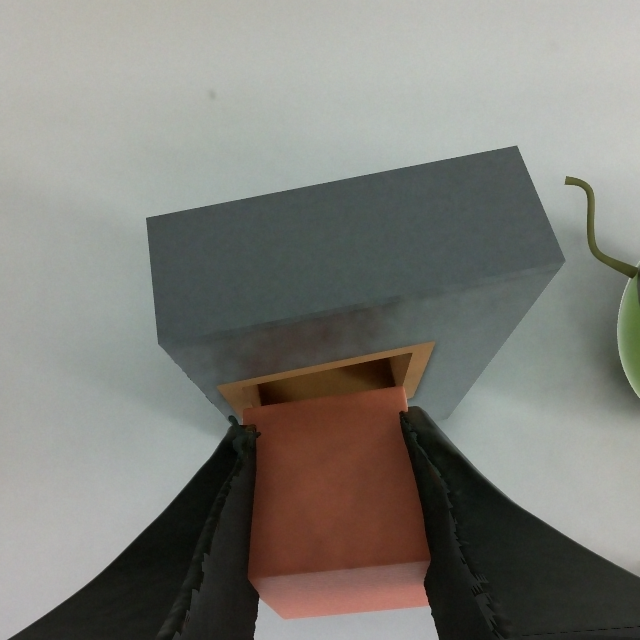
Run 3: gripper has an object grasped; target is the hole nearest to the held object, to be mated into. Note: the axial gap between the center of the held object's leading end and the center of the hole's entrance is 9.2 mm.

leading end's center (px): [336, 433]
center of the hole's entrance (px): [329, 392]
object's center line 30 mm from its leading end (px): [345, 569]
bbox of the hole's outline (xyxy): [239, 351, 413, 425]
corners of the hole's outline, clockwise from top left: [239, 387], [413, 351], [398, 396], [264, 425]
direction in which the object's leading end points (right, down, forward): [-0.04, -0.77, 0.63]
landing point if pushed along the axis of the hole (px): [328, 396]
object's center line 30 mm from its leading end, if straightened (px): [366, 571]

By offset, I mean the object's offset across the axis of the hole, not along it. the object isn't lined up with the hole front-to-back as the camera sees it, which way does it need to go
forward, toward the camera

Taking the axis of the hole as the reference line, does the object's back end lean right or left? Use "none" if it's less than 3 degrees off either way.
left

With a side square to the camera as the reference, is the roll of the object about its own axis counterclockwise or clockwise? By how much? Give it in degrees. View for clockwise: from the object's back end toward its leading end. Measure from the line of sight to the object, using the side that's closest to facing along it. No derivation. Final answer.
counterclockwise, 9 degrees

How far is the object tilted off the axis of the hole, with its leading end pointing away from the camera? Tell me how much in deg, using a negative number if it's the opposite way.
17

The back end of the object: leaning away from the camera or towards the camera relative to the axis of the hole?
towards

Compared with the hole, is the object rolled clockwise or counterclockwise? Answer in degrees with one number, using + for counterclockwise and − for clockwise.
7

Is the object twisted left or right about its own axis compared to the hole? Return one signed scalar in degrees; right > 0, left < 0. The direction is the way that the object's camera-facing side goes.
-7

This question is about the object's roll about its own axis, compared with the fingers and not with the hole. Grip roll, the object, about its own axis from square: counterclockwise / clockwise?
counterclockwise
